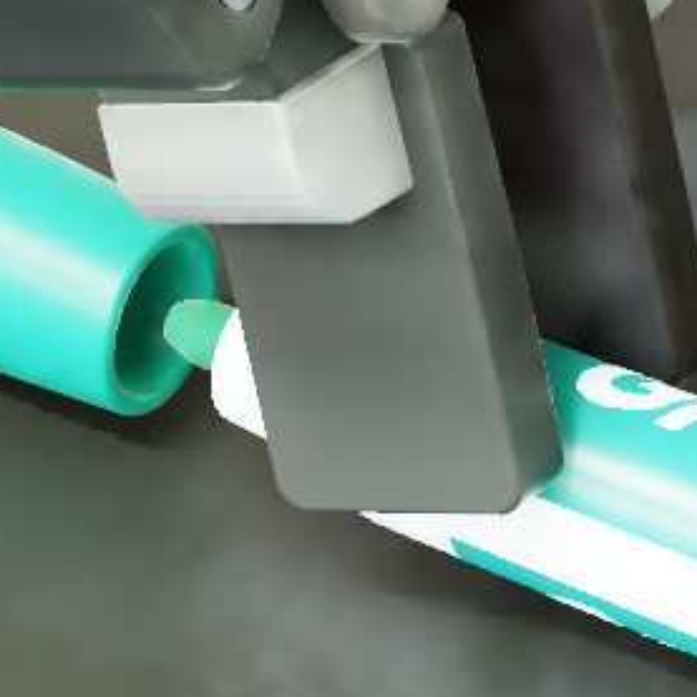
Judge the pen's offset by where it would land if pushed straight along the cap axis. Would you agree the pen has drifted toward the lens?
Yes
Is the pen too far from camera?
No
